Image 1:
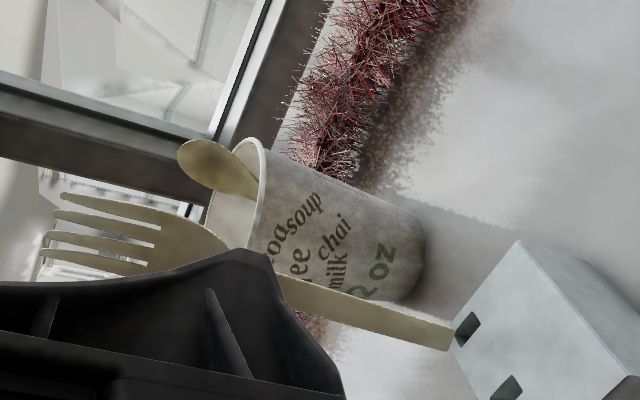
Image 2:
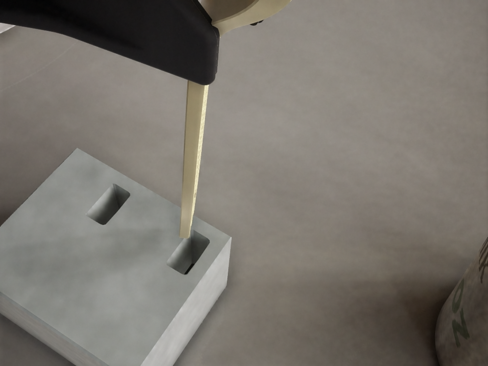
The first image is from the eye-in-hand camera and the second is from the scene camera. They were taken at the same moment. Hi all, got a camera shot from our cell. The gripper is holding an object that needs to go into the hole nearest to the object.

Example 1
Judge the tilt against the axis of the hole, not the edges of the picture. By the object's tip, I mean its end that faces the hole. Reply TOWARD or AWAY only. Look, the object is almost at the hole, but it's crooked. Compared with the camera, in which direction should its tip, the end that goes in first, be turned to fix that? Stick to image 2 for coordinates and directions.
TOWARD

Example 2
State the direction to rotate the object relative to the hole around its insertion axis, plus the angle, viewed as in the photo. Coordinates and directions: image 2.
clockwise, 25°

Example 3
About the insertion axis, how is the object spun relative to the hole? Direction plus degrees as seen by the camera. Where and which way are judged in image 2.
CCW 25°

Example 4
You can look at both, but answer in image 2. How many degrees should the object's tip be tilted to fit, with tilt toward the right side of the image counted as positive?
3°

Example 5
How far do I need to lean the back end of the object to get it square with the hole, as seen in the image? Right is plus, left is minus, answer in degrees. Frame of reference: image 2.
-3°

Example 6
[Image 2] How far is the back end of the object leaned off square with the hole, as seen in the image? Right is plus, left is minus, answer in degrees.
3°

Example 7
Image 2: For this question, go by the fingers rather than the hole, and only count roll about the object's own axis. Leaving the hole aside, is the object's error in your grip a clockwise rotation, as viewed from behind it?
No

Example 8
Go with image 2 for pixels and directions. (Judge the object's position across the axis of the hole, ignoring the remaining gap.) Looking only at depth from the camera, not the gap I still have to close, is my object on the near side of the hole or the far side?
It's on the far side.
